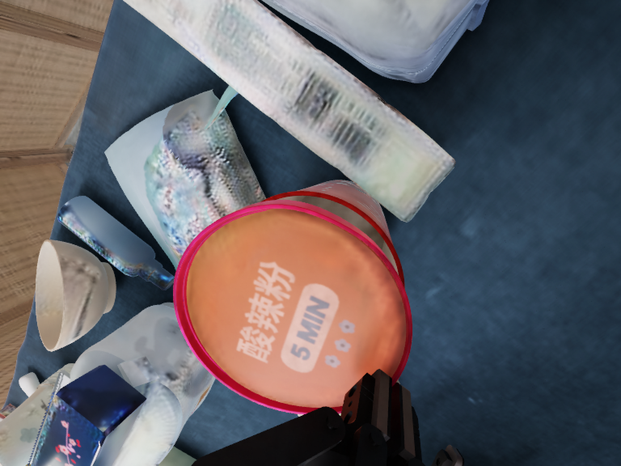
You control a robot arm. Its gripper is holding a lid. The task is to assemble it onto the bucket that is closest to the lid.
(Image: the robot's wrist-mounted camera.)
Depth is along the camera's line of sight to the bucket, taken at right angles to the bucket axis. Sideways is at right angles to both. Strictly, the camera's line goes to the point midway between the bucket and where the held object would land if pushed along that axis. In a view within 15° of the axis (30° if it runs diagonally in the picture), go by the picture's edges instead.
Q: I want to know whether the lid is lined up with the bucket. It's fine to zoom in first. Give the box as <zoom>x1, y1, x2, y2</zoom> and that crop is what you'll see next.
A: <zoom>130, 86, 510, 466</zoom>
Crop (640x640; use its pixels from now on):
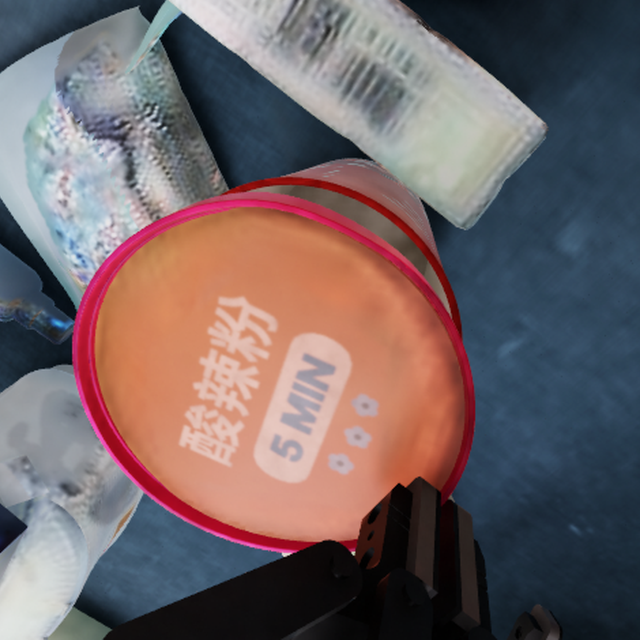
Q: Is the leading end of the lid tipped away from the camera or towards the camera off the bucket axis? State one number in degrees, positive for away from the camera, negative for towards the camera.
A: 1.5
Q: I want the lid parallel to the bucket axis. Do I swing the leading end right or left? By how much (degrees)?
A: 0.3° right
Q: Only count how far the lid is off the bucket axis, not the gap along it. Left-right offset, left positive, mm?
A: 1 mm
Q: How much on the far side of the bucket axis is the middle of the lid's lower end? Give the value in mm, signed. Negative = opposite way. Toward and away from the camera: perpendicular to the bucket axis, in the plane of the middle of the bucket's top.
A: 5
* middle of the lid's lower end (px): [273, 377]
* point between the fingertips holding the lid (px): [422, 529]
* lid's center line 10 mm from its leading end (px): [264, 394]
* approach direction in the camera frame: [0.25, -0.32, 0.91]
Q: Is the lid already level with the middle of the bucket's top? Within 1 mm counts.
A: no
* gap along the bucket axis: 22 mm
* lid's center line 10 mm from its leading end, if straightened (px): [263, 395]
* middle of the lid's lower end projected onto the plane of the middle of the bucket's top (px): [292, 344]
